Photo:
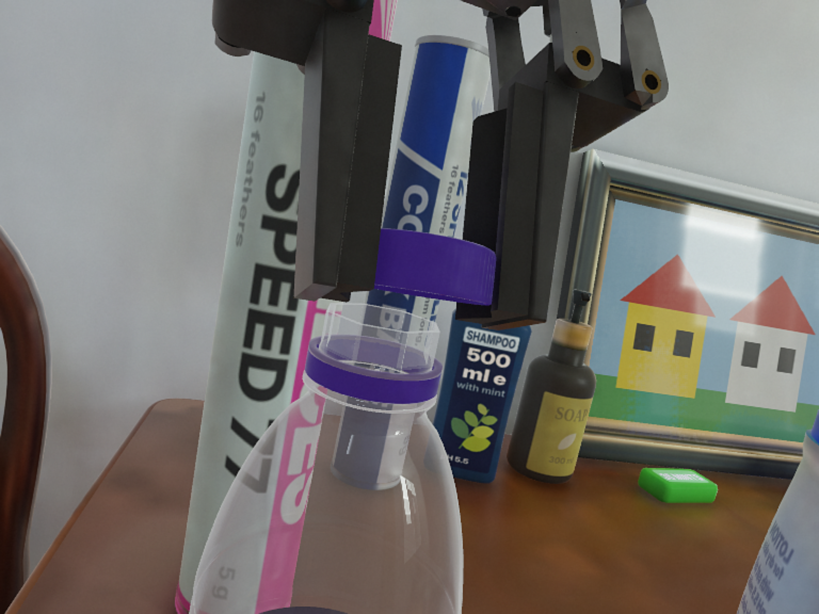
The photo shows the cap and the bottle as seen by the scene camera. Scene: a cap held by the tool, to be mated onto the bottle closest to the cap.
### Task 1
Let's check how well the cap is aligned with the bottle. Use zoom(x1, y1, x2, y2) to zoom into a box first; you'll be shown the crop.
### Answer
zoom(270, 150, 610, 490)
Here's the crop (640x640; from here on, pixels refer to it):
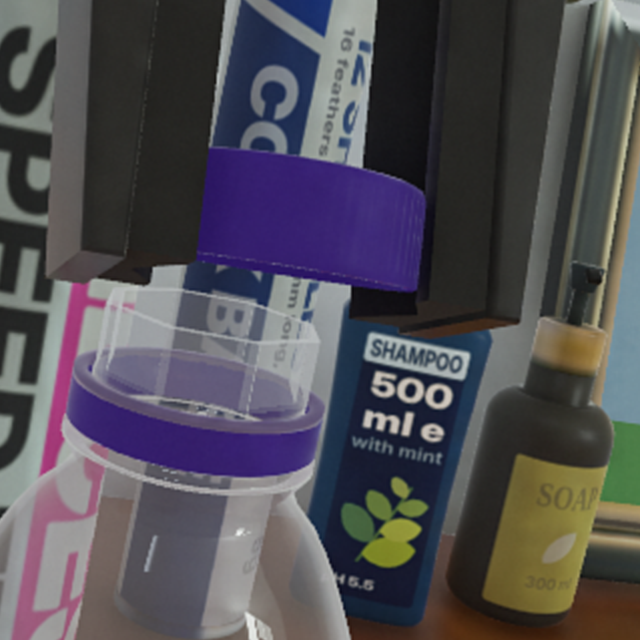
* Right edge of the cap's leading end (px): (414, 292)

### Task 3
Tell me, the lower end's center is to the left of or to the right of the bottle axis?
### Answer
Right

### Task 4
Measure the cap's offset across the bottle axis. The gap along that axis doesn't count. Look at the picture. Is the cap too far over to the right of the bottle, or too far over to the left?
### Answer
right

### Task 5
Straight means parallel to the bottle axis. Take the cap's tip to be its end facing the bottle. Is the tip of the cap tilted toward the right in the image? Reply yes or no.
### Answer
yes
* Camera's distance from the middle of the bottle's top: 13.3 cm

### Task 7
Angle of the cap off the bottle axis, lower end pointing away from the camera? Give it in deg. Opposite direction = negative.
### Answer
-10

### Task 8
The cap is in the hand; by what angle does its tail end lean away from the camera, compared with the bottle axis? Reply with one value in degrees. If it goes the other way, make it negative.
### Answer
+10

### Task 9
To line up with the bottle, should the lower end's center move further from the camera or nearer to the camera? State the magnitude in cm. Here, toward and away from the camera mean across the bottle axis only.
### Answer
Further, 0.06 cm
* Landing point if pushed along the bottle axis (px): (269, 325)
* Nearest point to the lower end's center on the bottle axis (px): (224, 258)
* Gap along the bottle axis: 0.69 cm
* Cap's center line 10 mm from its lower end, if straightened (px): (297, 188)
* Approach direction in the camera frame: [-0.19, 0.97, 0.17]
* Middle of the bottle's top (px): (213, 313)
